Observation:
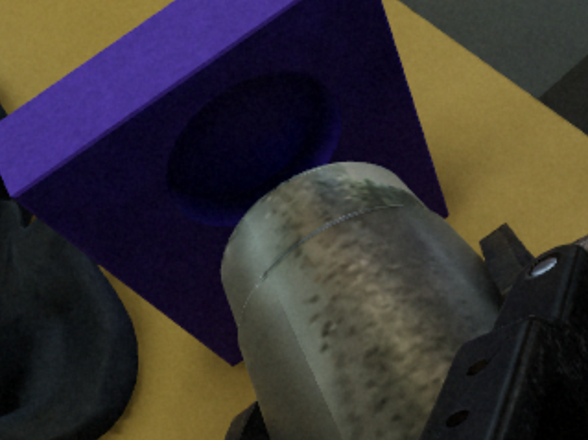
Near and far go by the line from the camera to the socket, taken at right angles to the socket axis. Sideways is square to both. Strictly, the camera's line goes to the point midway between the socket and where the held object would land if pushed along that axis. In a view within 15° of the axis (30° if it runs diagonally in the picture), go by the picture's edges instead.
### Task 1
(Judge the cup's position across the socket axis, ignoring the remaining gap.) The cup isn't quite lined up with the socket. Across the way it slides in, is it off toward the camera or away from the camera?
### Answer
toward
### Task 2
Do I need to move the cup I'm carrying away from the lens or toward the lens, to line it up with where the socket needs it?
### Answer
I need to move it away from the lens.
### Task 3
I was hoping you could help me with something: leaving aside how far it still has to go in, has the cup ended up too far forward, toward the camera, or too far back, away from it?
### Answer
forward
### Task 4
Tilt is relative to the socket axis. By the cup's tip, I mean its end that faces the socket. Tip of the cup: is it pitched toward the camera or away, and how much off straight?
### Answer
Away, 4°
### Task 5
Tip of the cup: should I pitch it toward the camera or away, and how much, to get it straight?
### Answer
Toward, 4°
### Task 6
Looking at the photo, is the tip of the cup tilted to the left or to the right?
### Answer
To the right.
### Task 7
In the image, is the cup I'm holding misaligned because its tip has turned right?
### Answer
Yes
